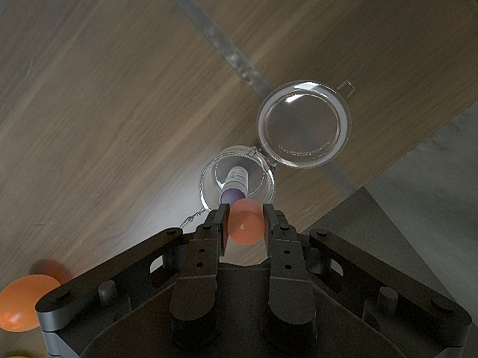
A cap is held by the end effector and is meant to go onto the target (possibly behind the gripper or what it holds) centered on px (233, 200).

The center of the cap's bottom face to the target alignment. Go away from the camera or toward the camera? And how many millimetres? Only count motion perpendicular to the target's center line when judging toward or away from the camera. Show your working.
Leading end at [246, 213], target at [233, 200]
Gap along the axis ≈ 18.8 mm
Pushed straight on, it lands at [246, 205]
Its miss has a component of 3.3 px away from the camera
Scale that way ≈ 1.04 px/mm
Offset = 3.3 / 1.04 = 3.2 mm
Answer: Toward, 3.2 mm
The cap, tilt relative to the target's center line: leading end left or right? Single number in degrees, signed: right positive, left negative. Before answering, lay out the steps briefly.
Leading end at [246, 213]
20 mm back along its center line: [246, 225]
If it were straight, that would be at [246, 225]
The difference has a component of 0.0 px left
At about 1.39 px/mm, that's 0.0 / 1.39 = 0.0 mm
Its rear end leans asin(0.0 / 20) = 0° that way
Answer: 0
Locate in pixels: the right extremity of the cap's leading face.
[263, 215]
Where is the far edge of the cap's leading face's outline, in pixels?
[244, 228]
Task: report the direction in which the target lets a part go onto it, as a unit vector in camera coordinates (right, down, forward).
[0.05, -0.25, 0.97]
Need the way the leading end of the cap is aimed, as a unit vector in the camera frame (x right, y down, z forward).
[0.05, -0.25, 0.97]
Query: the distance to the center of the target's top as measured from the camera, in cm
18.3 cm
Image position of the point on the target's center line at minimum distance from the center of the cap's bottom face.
[231, 208]
